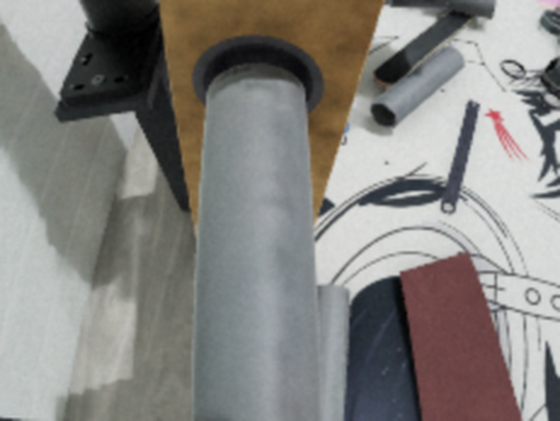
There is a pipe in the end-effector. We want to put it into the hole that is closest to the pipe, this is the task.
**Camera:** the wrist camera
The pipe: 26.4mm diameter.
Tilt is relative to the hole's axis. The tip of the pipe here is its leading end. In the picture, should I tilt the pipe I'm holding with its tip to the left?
No

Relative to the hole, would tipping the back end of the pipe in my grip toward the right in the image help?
No

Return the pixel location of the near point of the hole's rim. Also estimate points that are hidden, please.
(263, 44)

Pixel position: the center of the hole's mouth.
(257, 85)

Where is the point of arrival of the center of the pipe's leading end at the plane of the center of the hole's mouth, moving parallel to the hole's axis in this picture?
(257, 85)

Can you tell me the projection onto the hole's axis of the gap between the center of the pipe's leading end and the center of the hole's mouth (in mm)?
5 mm

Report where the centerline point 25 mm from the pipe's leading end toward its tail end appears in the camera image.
(255, 170)

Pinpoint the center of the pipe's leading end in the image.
(256, 97)

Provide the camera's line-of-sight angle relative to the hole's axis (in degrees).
43°

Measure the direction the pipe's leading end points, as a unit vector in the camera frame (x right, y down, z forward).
[-0.02, -0.97, 0.25]

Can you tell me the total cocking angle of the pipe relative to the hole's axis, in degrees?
5°
